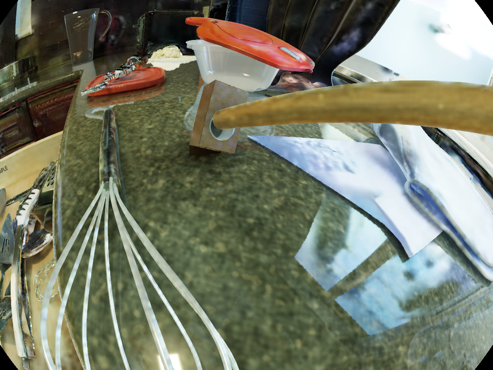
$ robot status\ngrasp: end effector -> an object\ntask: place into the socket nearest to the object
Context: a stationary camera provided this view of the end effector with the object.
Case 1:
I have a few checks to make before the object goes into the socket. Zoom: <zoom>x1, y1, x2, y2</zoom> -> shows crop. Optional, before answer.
<zoom>160, 60, 270, 170</zoom>
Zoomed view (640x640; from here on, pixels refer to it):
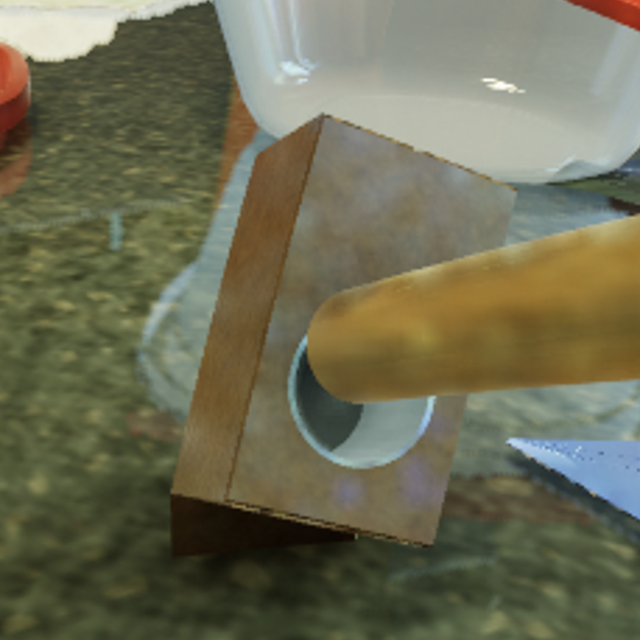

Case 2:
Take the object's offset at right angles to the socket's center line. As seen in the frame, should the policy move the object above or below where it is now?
Below

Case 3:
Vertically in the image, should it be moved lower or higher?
Lower

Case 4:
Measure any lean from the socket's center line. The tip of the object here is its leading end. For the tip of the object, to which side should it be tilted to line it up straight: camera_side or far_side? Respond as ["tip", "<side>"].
["tip", "far_side"]

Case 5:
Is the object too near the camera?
Yes
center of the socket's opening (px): (363,387)
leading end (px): (353,346)
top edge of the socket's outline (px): (355,312)
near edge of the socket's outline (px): (294,396)
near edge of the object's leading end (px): (301,353)
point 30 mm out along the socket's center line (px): (484,377)
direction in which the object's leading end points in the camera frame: [-0.55, -0.20, 0.81]
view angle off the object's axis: 26°
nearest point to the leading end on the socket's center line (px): (403,383)
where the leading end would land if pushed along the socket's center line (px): (316,353)
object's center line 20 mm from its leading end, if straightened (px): (435,334)
